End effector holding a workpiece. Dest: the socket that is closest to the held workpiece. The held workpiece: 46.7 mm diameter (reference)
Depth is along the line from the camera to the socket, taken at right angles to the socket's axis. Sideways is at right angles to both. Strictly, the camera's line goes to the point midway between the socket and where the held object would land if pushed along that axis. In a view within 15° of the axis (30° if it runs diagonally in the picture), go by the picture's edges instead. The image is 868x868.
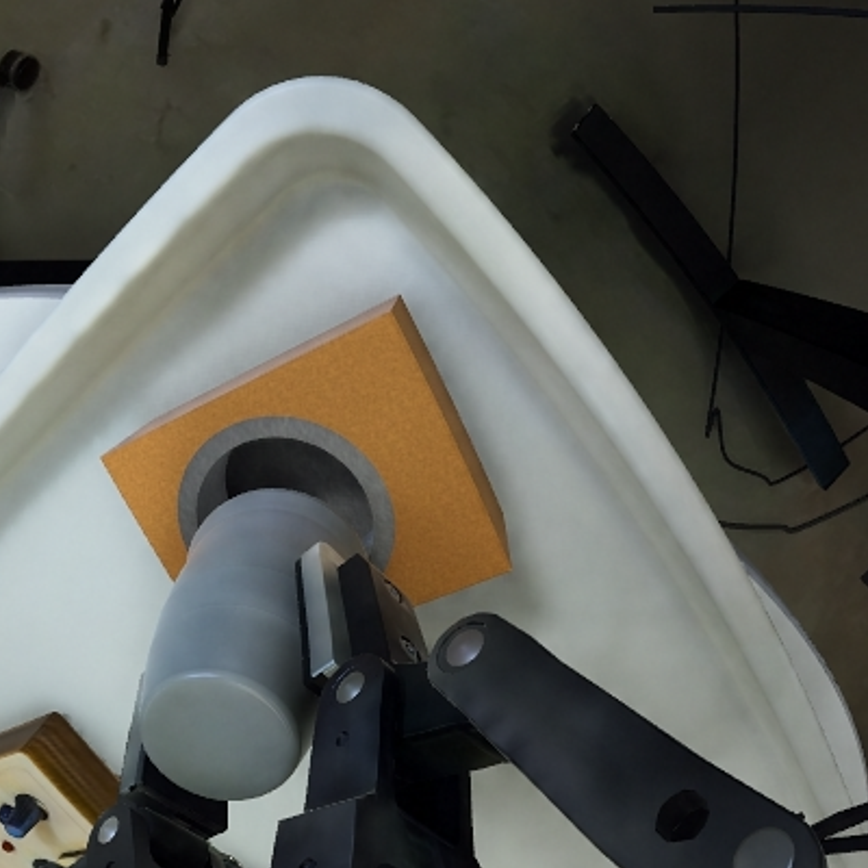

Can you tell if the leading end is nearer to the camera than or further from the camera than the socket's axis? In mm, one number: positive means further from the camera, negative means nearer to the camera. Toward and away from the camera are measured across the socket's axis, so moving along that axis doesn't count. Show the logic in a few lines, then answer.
Leading end at [278, 575], socket at [282, 524]
Gap along the axis ≈ 8.1 mm
Pushed straight in, it lands at [285, 560]
Its miss has a component of 30.9 px further from the camera
Scale that way ≈ 3.34 px/mm
Offset = 30.9 / 3.34 = 9.3 mm
Final answer: 9.3
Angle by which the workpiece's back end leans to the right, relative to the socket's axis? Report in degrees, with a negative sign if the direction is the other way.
2
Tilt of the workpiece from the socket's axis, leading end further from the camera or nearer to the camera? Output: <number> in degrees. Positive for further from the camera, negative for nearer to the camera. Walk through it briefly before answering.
If it were straight, the workpiece would be seen about 32° from end-on
It's seen about 25° from end-on
Its back end leans 32 - 25 = 7° nearer to the camera, so its leading end points further from the camera
Final answer: 7
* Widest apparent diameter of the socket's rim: 182 px
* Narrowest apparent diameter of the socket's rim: 160 px
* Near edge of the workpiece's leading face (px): [318, 496]
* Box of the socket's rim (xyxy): [196, 437, 373, 602]
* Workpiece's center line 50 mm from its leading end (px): [240, 678]
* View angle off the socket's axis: 28°
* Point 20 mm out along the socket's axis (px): [263, 560]
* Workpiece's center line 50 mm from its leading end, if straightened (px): [217, 696]
